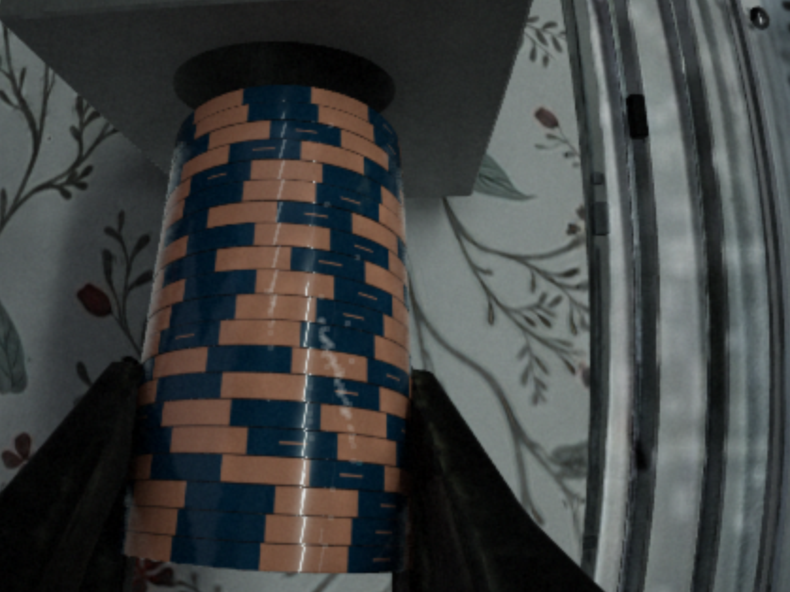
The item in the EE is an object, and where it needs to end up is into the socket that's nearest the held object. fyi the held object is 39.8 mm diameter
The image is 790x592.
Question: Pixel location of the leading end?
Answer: (287, 156)
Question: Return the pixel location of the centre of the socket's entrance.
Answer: (283, 93)
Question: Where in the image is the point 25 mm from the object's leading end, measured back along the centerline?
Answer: (281, 287)
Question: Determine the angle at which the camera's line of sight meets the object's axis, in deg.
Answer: 56
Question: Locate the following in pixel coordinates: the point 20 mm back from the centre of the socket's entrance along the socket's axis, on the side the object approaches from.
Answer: (278, 198)
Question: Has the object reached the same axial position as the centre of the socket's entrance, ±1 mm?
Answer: no
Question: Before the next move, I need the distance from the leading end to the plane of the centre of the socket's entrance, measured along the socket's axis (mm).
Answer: 12
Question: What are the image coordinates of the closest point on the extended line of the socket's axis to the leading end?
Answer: (280, 157)
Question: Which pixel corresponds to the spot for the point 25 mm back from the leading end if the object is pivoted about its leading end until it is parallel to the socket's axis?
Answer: (281, 298)
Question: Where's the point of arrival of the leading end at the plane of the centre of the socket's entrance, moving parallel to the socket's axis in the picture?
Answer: (290, 91)
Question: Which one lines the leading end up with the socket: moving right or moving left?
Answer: left
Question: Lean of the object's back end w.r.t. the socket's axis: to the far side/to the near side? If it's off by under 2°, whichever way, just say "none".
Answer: near side
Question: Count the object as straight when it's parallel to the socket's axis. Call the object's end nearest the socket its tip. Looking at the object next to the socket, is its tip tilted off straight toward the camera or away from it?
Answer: Its tip is tilted off away from the camera.
